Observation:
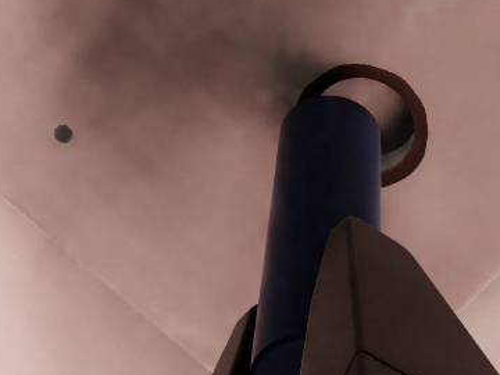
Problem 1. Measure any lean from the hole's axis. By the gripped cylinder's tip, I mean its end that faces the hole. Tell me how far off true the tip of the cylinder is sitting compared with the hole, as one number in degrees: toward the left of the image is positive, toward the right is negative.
11.3°

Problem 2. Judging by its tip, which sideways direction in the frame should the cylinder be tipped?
Right

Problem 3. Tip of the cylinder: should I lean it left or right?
Right.

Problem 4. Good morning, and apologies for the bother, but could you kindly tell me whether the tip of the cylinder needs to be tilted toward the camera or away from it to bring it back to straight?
Away

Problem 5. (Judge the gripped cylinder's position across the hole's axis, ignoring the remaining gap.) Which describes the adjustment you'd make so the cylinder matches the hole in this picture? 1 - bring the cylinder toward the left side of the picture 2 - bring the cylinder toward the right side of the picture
2

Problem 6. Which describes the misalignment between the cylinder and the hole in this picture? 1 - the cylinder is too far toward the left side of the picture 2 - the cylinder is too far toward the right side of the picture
1

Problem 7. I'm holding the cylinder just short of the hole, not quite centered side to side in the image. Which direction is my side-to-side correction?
Rightward.
